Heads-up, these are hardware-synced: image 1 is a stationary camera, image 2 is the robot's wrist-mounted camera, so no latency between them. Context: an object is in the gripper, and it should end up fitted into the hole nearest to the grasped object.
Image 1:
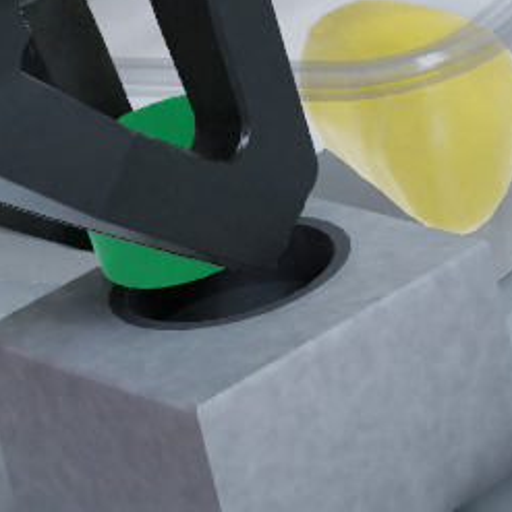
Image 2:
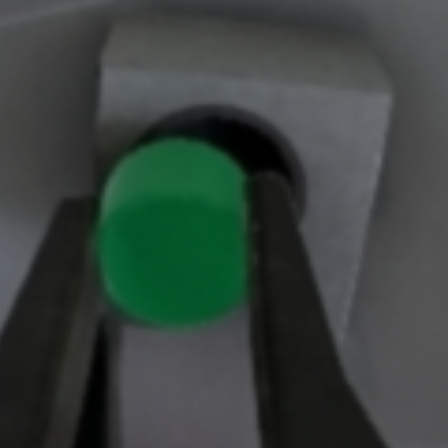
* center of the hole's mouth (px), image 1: (229, 271)
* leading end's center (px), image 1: (194, 235)
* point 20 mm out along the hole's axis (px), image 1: (189, 104)
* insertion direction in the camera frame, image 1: [0.21, 0.92, 0.34]
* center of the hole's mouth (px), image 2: (212, 197)
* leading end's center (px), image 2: (179, 208)
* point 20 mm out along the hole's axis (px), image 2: (211, 274)
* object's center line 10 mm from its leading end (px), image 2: (175, 253)
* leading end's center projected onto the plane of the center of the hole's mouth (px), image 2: (180, 196)
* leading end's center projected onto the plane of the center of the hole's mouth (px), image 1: (201, 265)
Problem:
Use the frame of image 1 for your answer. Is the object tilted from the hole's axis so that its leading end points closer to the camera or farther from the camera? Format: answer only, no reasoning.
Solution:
farther
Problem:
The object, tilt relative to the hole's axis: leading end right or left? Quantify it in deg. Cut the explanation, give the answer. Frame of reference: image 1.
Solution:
right, 5.2 degrees
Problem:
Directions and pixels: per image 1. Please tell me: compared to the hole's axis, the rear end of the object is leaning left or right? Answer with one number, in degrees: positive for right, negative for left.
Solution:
-5.2
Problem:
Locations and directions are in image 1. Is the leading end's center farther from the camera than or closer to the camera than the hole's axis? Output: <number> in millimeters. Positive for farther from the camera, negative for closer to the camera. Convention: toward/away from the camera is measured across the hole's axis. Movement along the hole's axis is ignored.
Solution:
4
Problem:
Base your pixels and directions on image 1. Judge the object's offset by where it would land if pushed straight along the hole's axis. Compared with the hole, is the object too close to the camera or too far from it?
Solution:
Too far
